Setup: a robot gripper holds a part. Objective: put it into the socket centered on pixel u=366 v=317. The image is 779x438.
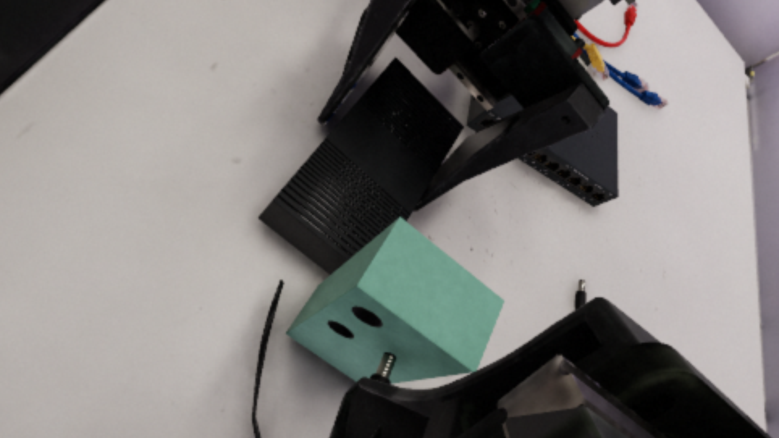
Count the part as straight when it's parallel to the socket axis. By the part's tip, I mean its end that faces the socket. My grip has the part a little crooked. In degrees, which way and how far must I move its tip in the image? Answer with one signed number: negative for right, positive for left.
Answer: -6°
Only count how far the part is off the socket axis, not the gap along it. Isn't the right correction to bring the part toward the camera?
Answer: Yes
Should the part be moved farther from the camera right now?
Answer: No
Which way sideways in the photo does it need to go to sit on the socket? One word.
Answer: left
